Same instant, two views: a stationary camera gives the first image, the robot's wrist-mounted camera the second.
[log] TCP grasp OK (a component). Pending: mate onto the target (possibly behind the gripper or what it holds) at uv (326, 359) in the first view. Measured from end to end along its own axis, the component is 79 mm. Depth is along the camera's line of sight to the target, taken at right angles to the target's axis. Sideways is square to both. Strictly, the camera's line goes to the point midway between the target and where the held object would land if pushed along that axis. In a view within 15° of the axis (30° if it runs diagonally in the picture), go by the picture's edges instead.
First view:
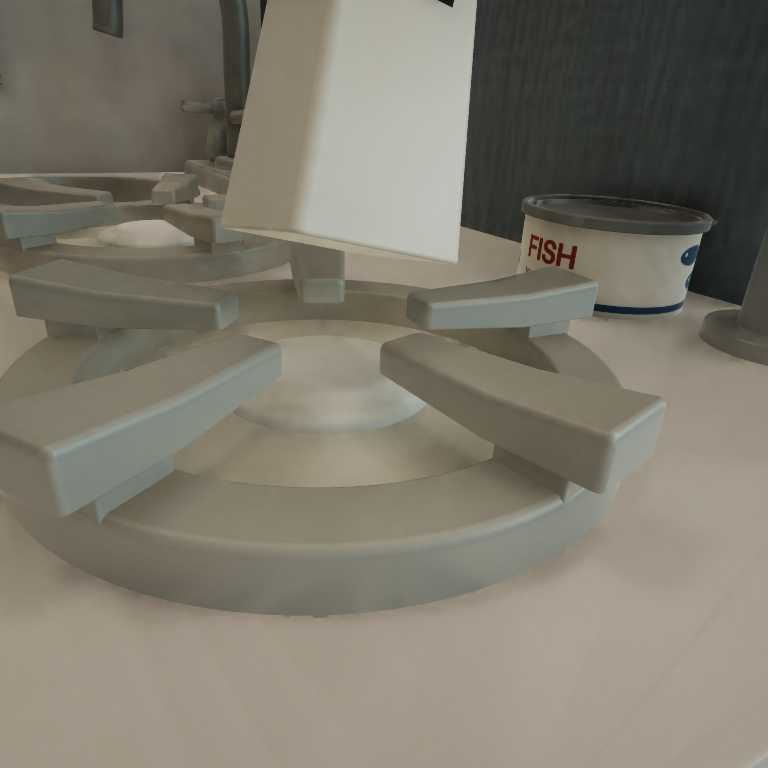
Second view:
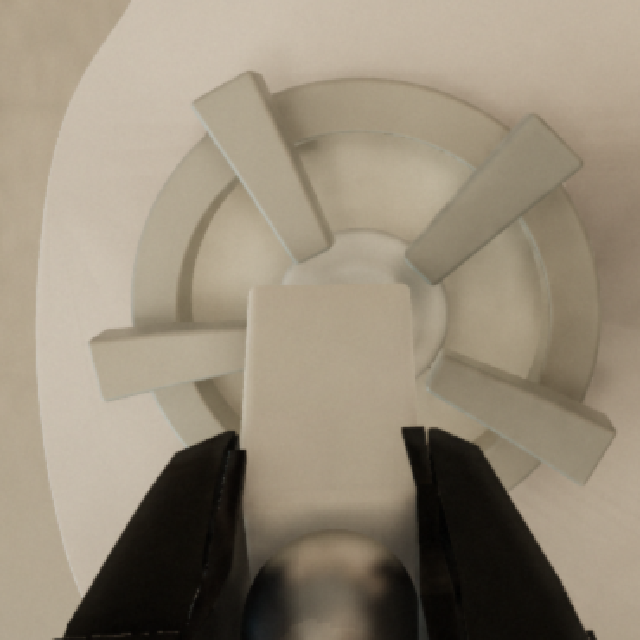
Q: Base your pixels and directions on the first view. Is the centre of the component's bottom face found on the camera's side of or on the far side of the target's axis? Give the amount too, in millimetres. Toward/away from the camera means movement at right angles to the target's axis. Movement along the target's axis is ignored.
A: Camera's side, 3.8 mm

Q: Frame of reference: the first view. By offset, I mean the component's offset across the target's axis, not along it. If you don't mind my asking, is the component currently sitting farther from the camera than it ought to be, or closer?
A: closer

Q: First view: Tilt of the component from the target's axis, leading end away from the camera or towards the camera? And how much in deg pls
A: Towards, 14°

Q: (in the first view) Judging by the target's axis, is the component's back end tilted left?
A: No

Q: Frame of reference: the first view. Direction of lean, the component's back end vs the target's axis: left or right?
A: Right

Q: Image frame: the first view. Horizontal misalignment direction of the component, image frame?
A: right

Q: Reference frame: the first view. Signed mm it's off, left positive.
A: -1.7 mm
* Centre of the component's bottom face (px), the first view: x=335, y=245
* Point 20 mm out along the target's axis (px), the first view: x=326, y=271
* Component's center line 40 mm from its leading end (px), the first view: x=366, y=31
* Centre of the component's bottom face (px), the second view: x=331, y=351
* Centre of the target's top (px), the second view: x=360, y=319
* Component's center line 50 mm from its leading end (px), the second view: x=331, y=522
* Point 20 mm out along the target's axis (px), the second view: x=351, y=343
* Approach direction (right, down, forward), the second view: [0.08, -0.16, 0.98]
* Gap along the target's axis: 26.3 mm
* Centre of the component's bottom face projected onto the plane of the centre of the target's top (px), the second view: x=345, y=317
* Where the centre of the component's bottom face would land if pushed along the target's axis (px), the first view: x=334, y=365

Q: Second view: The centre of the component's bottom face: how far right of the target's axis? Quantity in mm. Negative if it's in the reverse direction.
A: -4.1

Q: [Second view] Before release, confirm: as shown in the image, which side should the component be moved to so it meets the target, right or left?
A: Right
